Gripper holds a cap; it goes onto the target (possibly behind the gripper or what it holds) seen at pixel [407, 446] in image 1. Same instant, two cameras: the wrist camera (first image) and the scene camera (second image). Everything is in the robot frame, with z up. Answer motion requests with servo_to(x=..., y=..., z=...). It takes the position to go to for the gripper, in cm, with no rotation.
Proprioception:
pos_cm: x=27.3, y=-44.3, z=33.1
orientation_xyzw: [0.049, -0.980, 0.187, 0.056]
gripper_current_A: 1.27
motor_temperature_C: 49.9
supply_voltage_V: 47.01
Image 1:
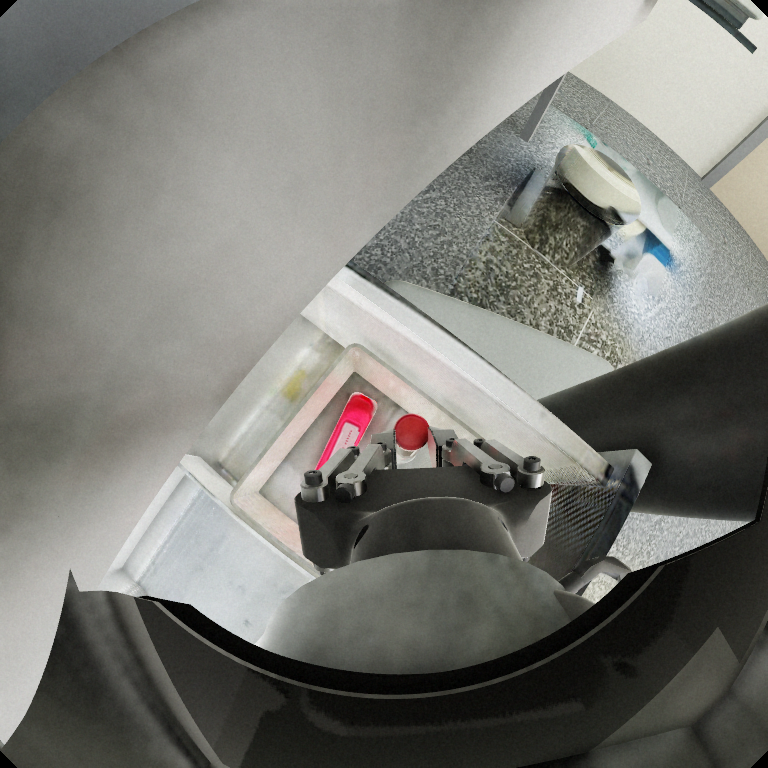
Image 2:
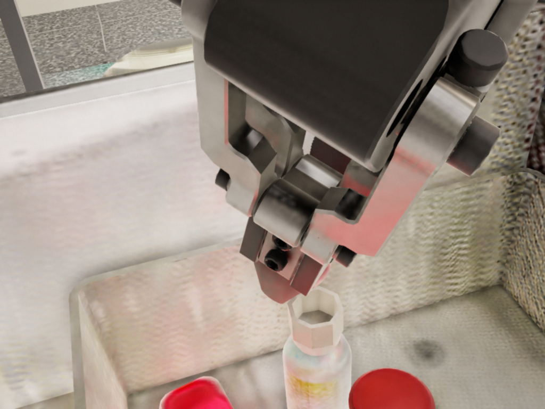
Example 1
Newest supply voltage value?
47.01 V
